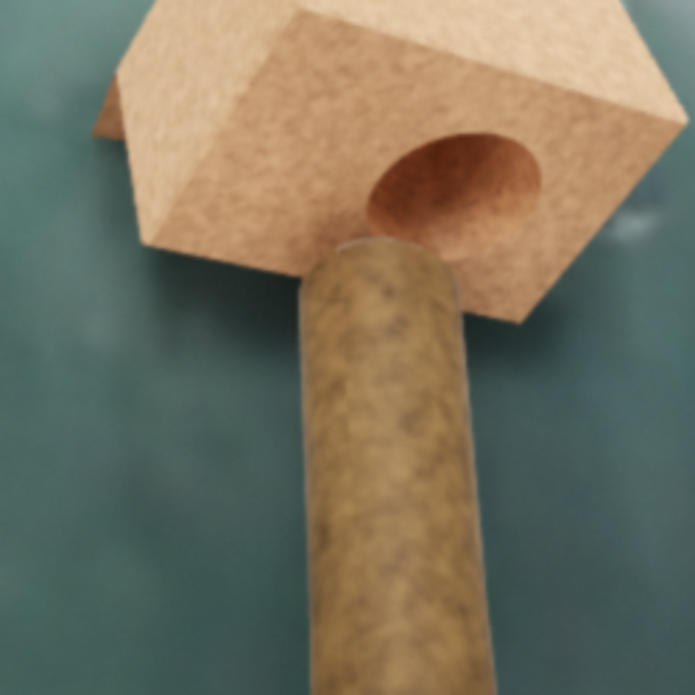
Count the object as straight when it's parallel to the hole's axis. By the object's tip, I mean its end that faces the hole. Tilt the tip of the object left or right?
Left
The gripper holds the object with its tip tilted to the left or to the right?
The tip is tilted to the right.
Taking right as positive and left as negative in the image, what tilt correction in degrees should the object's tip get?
-9.9°
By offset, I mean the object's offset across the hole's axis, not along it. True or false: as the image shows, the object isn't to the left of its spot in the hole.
False
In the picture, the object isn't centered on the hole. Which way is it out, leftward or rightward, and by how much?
Leftward, 11.7 mm
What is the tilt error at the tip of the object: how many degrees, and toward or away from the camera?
3.5° away from the camera
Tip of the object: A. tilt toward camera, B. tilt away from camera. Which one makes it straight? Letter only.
A
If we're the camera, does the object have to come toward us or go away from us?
toward us
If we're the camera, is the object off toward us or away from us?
away from us
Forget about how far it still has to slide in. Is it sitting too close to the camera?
No
